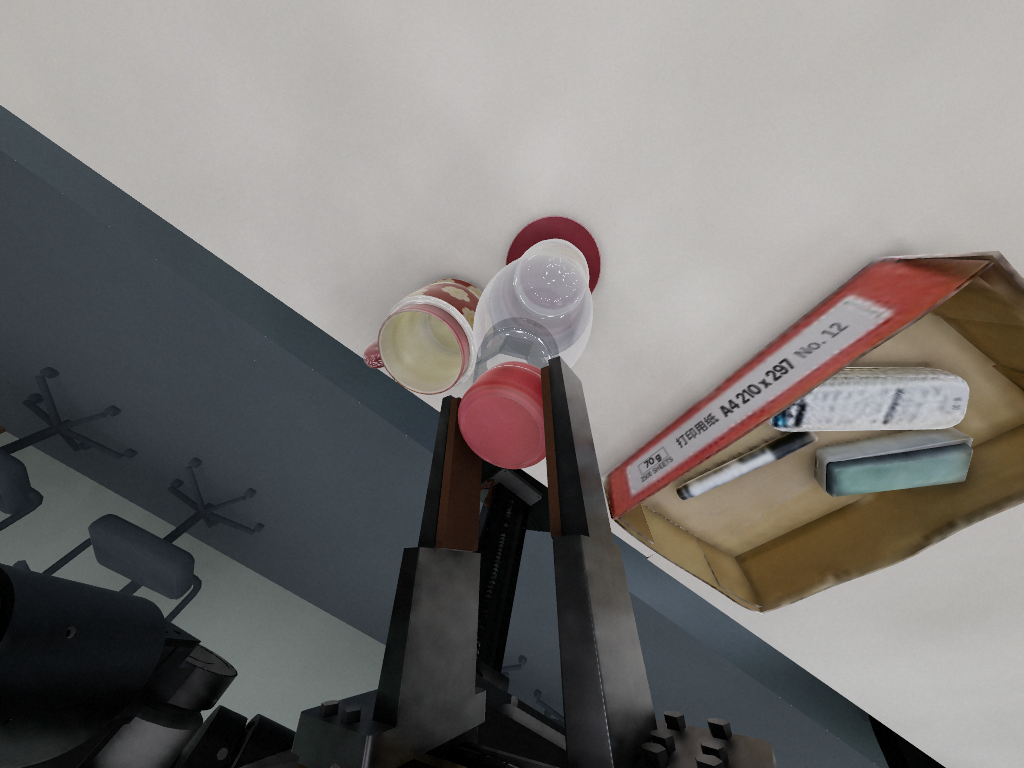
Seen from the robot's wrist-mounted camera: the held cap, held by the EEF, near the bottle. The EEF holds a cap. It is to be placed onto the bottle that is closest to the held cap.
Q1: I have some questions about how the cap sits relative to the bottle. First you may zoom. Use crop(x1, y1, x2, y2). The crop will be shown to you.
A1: crop(460, 290, 660, 490)
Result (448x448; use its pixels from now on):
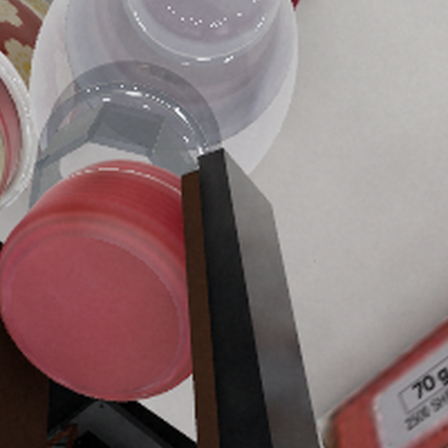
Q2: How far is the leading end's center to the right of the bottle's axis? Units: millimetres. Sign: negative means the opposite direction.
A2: 6
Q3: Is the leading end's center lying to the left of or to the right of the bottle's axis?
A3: Right
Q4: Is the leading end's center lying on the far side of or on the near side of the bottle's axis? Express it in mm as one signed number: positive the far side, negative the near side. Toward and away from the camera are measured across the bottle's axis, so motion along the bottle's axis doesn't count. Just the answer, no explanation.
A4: 2
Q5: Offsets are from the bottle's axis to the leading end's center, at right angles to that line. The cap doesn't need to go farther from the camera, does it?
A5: No, it doesn't.
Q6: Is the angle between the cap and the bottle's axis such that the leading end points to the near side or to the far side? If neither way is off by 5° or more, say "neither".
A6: neither
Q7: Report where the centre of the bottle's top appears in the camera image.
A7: [105, 211]
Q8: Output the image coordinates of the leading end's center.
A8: [132, 253]
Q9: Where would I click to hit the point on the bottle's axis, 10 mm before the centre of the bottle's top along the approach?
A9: [91, 243]
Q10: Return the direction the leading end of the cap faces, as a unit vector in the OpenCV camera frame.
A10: [0.31, -0.41, 0.85]
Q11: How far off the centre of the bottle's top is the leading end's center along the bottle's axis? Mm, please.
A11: 6 mm
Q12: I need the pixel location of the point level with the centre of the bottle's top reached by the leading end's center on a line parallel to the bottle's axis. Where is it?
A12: [138, 235]
